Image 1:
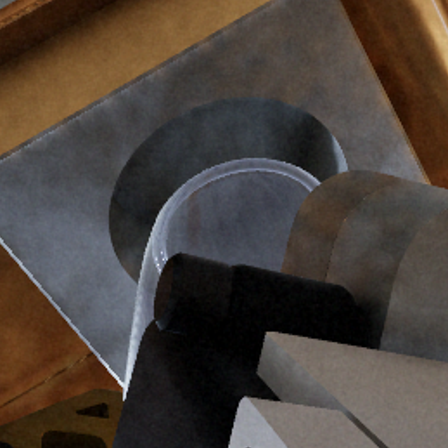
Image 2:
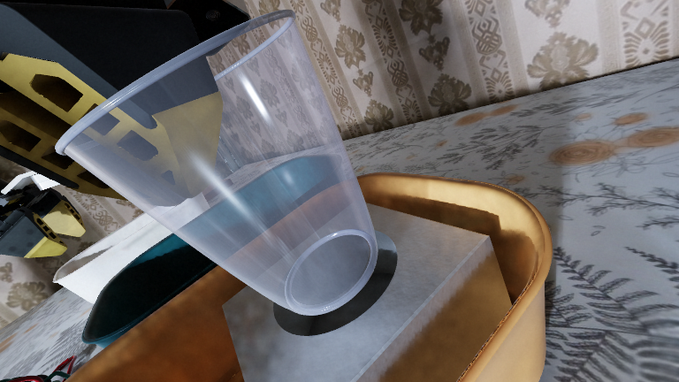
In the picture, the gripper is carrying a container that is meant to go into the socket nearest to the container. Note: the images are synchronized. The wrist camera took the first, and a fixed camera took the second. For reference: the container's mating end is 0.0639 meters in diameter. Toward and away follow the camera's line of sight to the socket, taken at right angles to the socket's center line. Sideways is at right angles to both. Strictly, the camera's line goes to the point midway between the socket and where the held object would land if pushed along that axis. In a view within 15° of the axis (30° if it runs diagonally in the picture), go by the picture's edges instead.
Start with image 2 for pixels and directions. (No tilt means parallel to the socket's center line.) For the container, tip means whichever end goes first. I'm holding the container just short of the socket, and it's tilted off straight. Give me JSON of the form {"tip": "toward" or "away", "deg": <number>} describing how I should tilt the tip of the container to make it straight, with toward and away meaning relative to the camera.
{"tip": "toward", "deg": 3}
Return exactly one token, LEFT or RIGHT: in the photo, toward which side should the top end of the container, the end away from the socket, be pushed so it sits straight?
RIGHT
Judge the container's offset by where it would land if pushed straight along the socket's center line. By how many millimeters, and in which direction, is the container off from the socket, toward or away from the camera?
5 mm toward the camera
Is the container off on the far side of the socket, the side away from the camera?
No
